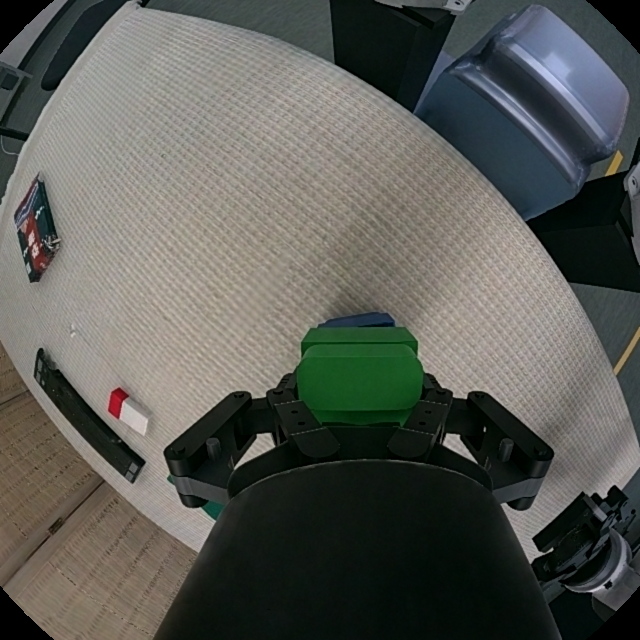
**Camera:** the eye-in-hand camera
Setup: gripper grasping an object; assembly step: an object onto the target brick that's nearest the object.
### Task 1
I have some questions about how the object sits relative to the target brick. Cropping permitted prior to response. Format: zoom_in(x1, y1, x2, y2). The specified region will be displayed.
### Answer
zoom_in(260, 240, 460, 440)
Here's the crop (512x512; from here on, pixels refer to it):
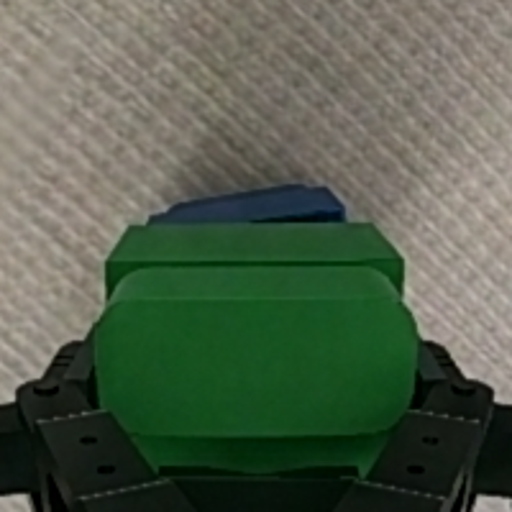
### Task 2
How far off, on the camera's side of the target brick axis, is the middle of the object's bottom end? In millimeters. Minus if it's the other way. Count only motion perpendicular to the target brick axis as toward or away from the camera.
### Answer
6
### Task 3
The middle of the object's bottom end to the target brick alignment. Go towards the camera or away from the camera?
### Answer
Away
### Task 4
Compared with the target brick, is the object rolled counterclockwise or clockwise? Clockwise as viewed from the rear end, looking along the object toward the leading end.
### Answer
Clockwise
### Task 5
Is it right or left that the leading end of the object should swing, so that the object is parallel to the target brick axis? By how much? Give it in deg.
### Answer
Left, 1°
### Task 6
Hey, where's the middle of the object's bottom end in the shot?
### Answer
(250, 339)
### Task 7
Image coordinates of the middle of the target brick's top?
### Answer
(256, 319)
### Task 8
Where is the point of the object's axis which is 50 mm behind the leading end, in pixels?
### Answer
(254, 428)
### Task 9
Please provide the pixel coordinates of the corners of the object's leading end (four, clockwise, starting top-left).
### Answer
(128, 224), (373, 221), (360, 440), (137, 440)
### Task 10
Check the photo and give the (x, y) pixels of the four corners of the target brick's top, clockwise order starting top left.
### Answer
(138, 238), (344, 204), (365, 393), (174, 423)
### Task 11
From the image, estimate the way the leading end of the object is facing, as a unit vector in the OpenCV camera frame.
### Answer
[0.11, -0.19, 0.98]
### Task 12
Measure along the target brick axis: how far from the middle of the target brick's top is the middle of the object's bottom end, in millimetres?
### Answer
32 mm
